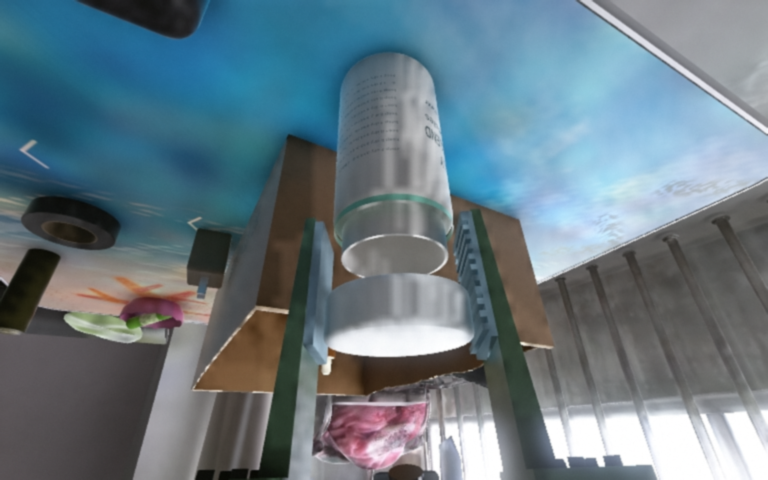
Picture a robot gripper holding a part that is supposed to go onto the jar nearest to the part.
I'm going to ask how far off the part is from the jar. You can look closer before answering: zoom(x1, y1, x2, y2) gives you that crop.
zoom(280, 100, 540, 360)
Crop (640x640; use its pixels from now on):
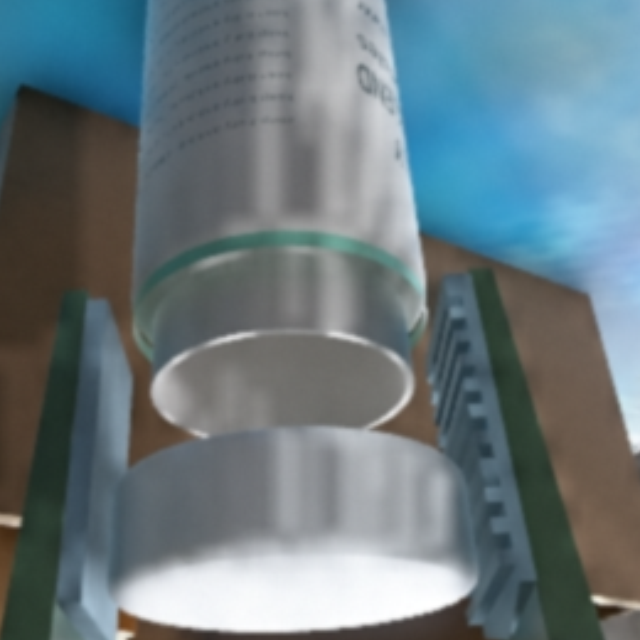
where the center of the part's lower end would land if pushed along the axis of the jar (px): (282, 374)
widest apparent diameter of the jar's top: 263 px
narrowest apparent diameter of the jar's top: 117 px
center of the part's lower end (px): (287, 490)
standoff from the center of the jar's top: 19.1 mm
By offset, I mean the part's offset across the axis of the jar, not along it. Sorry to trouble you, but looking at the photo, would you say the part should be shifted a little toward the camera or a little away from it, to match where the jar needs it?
away
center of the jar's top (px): (282, 395)
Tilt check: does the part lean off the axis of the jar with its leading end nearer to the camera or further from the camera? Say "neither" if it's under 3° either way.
neither
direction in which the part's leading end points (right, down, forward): [-0.03, -0.88, 0.48]
